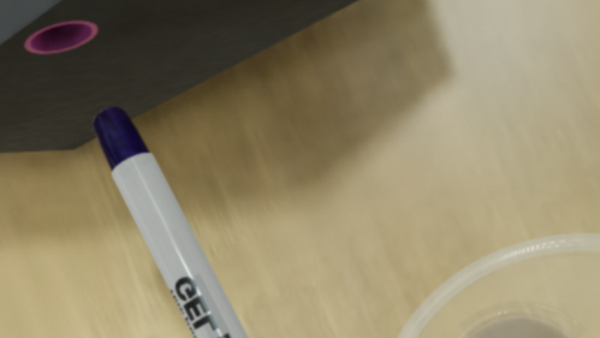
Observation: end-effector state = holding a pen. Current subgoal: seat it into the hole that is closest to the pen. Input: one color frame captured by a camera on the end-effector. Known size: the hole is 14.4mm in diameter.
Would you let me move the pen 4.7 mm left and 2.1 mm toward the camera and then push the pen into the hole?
Not yet. Tilt the pen's back end 9° left and 10° away from the camera, pivoting on its leading end. Then make that move, and push it straight in.
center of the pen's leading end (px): (105, 112)
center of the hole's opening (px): (61, 37)
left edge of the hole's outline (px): (30, 46)
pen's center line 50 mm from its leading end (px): (202, 304)
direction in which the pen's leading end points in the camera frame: [-0.45, -0.87, 0.19]
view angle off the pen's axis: 66°
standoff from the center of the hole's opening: 18.6 mm
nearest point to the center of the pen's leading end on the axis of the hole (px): (84, 115)
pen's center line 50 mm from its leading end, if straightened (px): (168, 320)
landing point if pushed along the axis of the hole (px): (82, 35)
